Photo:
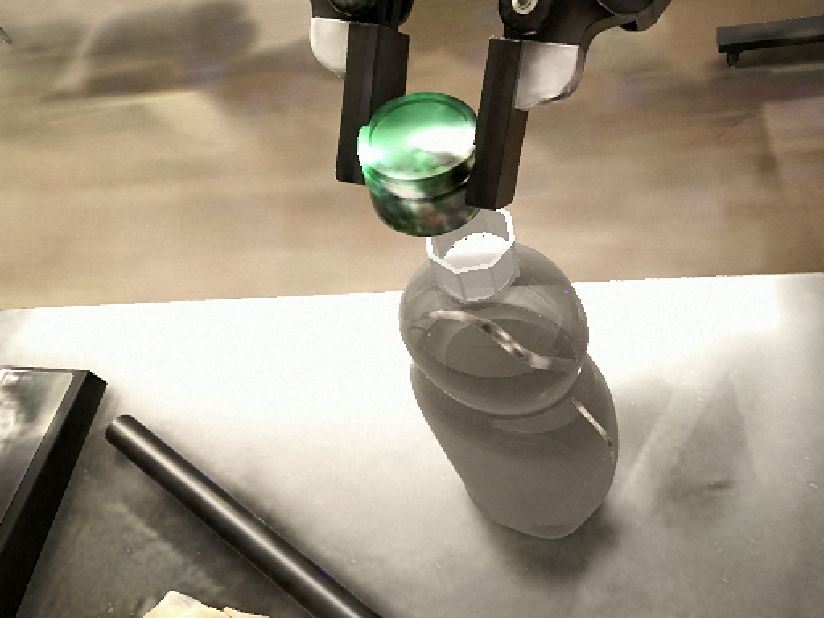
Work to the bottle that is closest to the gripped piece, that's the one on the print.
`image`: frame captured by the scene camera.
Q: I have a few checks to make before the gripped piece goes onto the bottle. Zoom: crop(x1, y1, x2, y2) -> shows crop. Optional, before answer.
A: crop(380, 80, 600, 300)
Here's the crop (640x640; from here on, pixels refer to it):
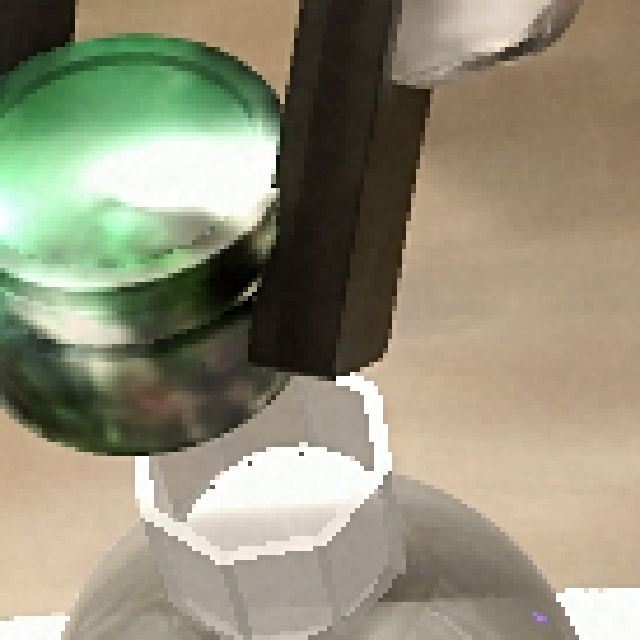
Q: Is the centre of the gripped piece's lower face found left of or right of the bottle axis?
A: Left
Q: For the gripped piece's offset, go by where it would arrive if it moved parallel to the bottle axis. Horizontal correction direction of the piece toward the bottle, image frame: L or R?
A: R
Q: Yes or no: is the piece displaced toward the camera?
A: No
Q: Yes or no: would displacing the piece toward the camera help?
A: Yes
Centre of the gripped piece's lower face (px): (144, 323)
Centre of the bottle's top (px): (259, 450)
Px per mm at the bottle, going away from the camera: 8.6
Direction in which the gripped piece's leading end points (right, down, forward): [0.14, 0.54, 0.83]
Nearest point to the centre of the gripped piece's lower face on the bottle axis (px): (234, 353)
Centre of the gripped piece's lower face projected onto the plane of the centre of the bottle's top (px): (173, 420)
